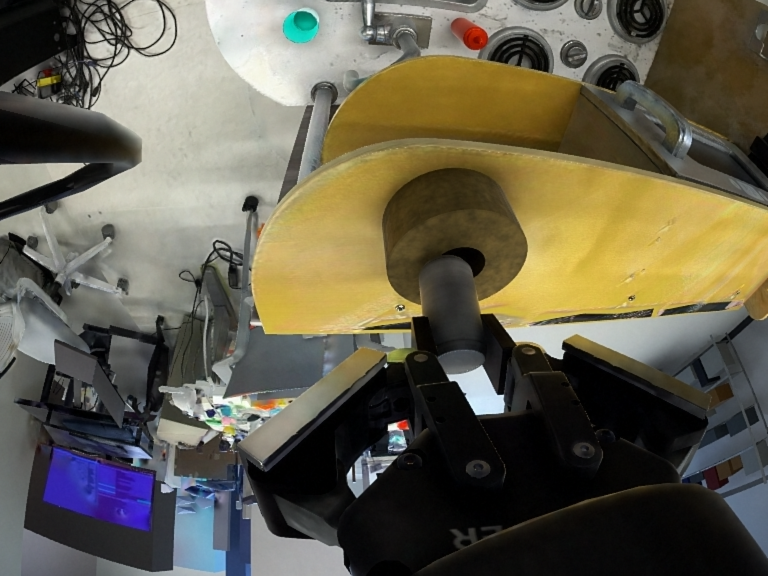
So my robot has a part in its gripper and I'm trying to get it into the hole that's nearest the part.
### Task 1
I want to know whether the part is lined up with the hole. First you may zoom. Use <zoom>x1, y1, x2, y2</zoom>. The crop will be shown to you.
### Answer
<zoom>350, 240, 530, 420</zoom>
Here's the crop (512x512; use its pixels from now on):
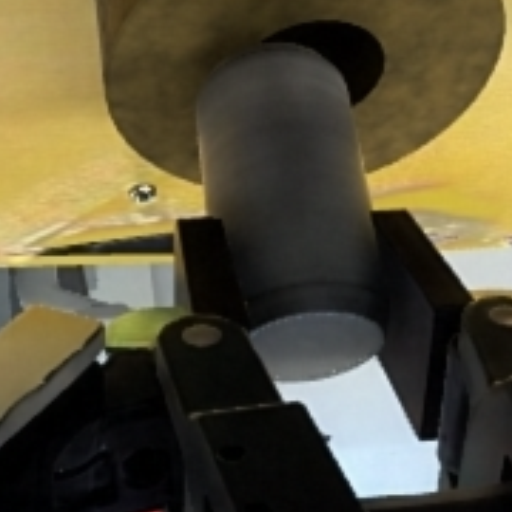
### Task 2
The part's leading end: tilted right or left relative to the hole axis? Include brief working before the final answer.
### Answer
Leading end at (269, 87)
50 mm back along its center line: (305, 327)
If it were straight, that would be at (322, 329)
The difference has a component of 16.0 px left
At about 6.42 px/mm, that's 16.0 / 6.42 = 2.5 mm
Its tail end leans asin(2.5 / 50) = 3° that way, so its leading end points right
Final answer: right
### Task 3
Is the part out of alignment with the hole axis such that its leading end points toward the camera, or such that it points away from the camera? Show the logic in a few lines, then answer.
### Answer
If it were straight, the part would be seen about 51° from end-on
It's seen about 49° from end-on
Its tail end leans 51 - 49 = 2° toward the camera, so its leading end points away from the camera
Final answer: away
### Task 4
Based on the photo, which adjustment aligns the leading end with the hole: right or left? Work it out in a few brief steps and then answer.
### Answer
Leading end at (269, 87), hole at (310, 74)
Gap along the axis ≈ 2.2 mm
Pushed straight in, it lands at (266, 78)
Its miss has a component of 43.3 px left
Scale that way ≈ 5.38 px/mm
Offset = 43.3 / 5.38 = 8.0 mm
Final answer: right
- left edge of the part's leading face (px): (203, 101)
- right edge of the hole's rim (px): (385, 56)
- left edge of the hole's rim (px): (236, 93)
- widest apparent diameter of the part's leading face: 135 px
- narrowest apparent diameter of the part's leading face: 89 px
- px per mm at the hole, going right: 5.4
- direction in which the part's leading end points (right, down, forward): [-0.02, -0.77, 0.64]
